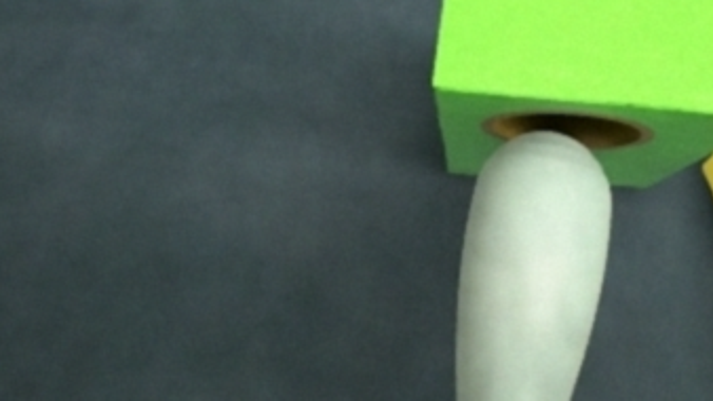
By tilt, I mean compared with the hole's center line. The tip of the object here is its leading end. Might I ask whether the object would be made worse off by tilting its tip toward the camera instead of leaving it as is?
No
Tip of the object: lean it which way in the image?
Left
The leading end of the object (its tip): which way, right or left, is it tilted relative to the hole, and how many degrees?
Right, 5°
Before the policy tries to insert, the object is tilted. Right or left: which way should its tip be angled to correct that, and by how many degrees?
Left, 5 degrees
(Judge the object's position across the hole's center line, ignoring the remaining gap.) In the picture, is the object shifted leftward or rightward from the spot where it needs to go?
It's shifted leftward.
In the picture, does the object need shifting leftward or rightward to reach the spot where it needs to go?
It needs shifting rightward.
